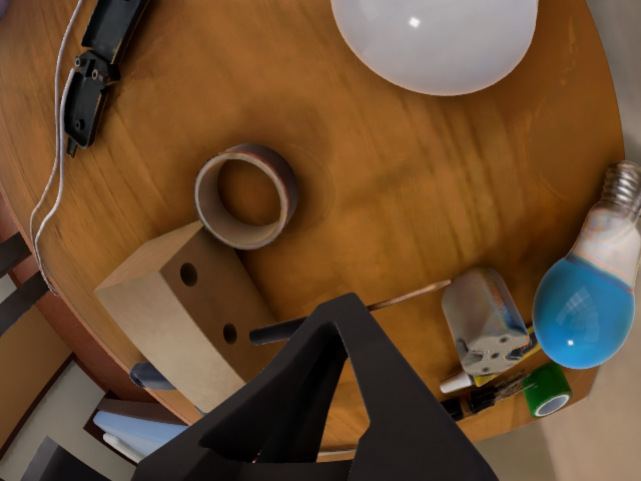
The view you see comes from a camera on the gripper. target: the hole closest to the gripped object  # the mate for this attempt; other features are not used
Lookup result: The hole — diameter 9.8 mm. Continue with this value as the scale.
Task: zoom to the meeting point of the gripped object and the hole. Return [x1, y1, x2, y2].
[160, 270, 310, 420]
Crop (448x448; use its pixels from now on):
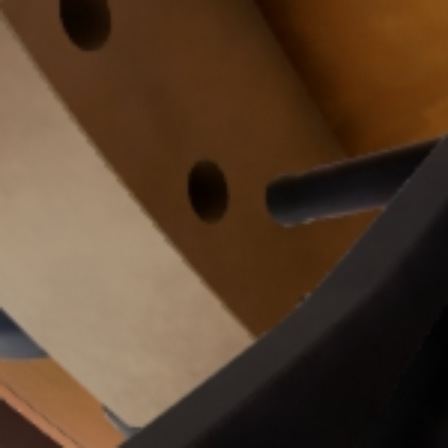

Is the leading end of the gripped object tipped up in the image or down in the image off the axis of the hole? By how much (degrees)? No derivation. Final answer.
down, 4 deg

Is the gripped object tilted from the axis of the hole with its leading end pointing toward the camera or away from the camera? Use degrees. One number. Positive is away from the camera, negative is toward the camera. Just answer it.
12

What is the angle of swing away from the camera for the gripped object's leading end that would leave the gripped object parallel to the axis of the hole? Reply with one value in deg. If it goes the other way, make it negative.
-12

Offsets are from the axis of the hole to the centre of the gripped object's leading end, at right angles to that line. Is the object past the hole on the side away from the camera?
No
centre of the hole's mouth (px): (208, 191)
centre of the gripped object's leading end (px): (280, 201)
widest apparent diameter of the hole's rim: 66 px
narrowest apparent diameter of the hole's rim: 40 px
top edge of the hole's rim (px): (204, 158)
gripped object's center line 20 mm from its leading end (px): (390, 176)
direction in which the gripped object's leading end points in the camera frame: [-0.82, 0.35, 0.44]
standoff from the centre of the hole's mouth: 14.1 mm
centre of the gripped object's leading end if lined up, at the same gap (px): (285, 183)
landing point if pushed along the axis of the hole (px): (203, 209)
